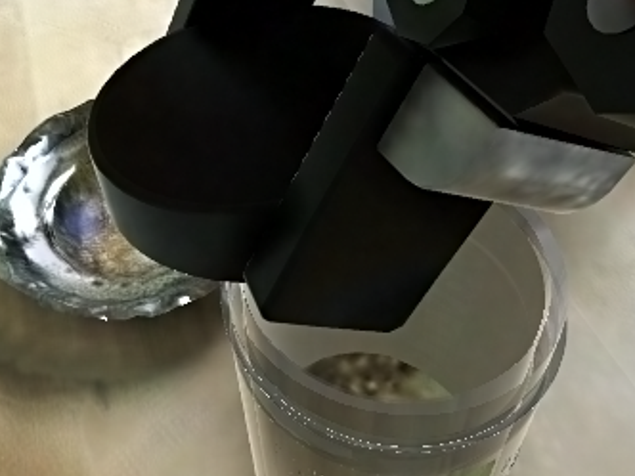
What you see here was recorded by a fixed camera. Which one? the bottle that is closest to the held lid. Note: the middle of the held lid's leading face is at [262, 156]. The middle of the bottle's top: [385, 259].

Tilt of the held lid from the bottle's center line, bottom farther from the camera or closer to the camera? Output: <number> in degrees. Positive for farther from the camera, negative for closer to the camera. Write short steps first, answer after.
If it were straight, the held lid would be seen about 44° from end-on
It's seen about 50° from end-on
Its top leans 50 - 44 = 6° farther from the camera, so its bottom points closer to the camera
=> -6

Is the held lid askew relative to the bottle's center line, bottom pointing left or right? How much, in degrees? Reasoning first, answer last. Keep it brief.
Bottom at [262, 156]
10 mm back along its center line: [253, 105]
If it were straight, that would be at [258, 109]
The difference has a component of 5.3 px left
At about 6.87 px/mm, that's 5.3 / 6.87 = 0.8 mm
Its top leans asin(0.8 / 10) = 5° that way, so its bottom points right
=> 5° right

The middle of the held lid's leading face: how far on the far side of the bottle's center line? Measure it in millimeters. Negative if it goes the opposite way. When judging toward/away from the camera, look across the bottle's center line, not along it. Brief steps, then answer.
Bottom at [262, 156], bottle at [385, 259]
Gap along the axis ≈ 5.3 mm
Pushed straight on, it lands at [264, 179]
Its miss has a component of 78.3 px farther from the camera
Scale that way ≈ 5.19 px/mm
Offset = 78.3 / 5.19 = 15.1 mm
=> 15.1
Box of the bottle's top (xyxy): [225, 143, 568, 414]
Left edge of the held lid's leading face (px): [108, 167]
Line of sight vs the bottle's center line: 36°
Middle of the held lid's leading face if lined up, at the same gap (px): [387, 236]
